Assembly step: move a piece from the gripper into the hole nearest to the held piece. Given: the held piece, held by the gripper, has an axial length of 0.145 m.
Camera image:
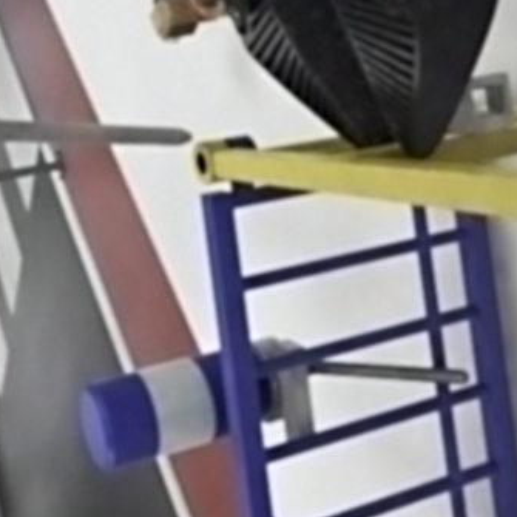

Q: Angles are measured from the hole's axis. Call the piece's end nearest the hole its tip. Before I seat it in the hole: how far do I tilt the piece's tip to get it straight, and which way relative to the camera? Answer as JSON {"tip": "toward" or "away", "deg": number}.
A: {"tip": "toward", "deg": 25}
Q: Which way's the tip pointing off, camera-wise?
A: Away from the camera.
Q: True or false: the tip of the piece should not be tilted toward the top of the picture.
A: False
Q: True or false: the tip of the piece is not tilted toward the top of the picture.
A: True
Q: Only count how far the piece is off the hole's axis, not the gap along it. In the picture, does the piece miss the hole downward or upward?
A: It misses upward in the picture.
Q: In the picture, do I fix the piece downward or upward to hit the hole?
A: Fix it downward in the picture.
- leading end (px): (188, 137)
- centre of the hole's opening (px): (201, 163)
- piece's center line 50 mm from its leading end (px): (72, 133)
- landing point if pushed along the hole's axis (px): (197, 135)
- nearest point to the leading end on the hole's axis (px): (192, 165)
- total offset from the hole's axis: 0.90 cm
